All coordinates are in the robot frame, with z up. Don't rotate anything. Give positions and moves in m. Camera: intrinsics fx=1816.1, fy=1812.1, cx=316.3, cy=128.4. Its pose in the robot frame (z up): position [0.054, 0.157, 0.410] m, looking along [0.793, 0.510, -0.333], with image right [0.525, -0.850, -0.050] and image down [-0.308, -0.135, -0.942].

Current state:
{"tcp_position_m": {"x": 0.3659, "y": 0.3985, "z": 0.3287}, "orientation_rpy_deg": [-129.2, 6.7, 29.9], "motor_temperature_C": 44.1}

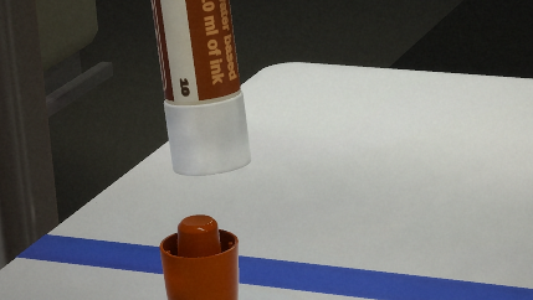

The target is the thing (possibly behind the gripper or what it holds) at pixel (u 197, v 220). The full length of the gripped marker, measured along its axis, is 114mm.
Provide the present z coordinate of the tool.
0.3287

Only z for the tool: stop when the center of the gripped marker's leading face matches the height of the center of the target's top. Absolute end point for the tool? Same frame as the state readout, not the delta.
{"x": 0.3659, "y": 0.3985, "z": 0.3172}
